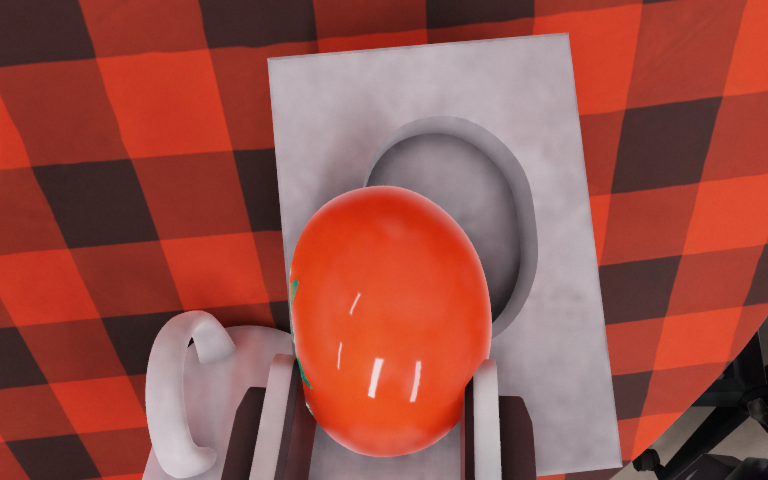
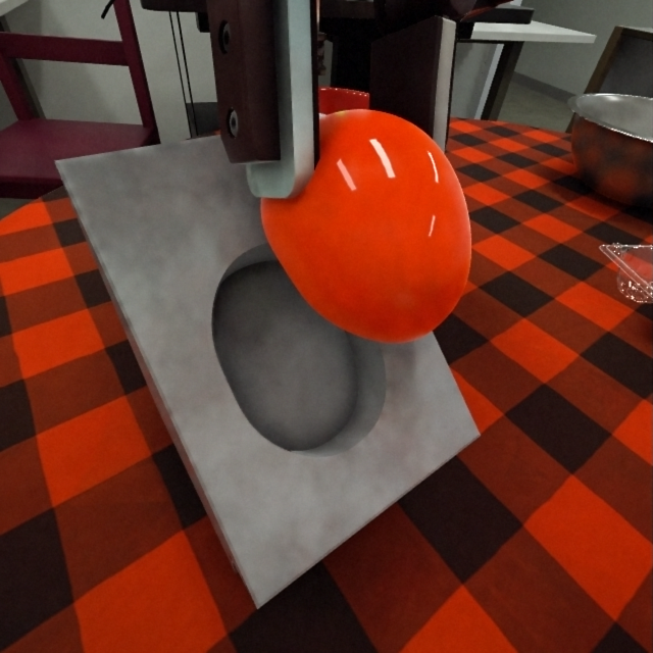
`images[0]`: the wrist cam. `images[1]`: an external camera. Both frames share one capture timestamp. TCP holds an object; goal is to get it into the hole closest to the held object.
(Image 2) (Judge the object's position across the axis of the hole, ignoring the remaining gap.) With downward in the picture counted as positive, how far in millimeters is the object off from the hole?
-25.8 mm

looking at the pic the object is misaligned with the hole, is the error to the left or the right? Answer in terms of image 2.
to the right

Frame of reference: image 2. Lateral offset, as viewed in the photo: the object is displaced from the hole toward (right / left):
Right

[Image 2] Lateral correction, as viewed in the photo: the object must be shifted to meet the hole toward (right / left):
Left

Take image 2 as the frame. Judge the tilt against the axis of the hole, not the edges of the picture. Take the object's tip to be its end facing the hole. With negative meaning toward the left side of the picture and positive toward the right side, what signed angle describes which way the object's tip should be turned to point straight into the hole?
-7.3°

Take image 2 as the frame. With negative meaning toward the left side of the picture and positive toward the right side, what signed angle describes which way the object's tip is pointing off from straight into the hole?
+7.3°

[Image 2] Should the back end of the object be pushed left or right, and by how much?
Right, 7.3°

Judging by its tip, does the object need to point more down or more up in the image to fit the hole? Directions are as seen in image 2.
up
